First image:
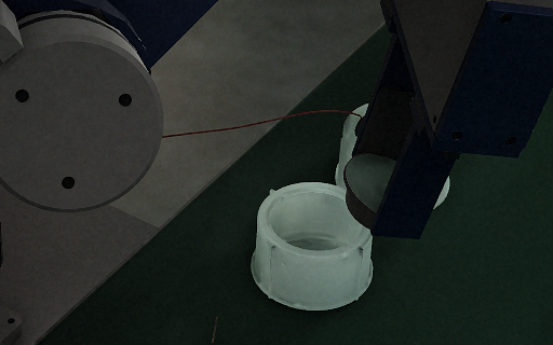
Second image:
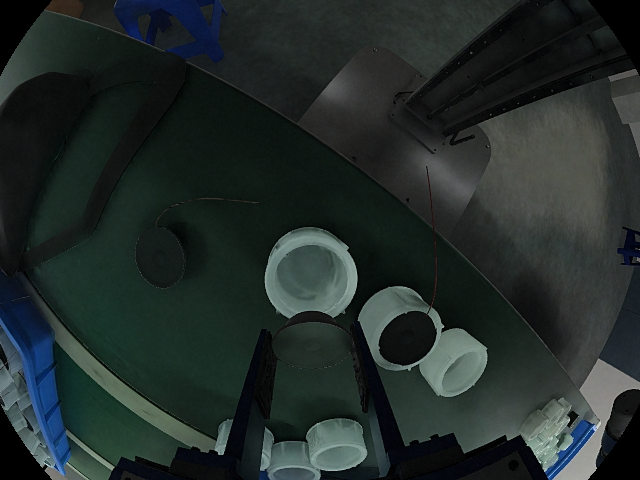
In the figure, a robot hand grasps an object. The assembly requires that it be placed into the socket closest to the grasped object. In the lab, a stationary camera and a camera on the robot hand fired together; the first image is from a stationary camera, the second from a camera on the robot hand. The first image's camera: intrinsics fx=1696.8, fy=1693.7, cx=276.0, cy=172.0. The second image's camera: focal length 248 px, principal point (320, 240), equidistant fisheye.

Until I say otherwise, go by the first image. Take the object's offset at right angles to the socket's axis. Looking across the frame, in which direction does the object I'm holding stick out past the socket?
To the right.
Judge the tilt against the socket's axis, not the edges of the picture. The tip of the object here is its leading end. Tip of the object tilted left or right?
Left
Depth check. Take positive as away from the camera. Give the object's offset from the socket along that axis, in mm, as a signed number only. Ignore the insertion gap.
+3.3
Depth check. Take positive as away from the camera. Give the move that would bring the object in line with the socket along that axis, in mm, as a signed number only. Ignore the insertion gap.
-3.3
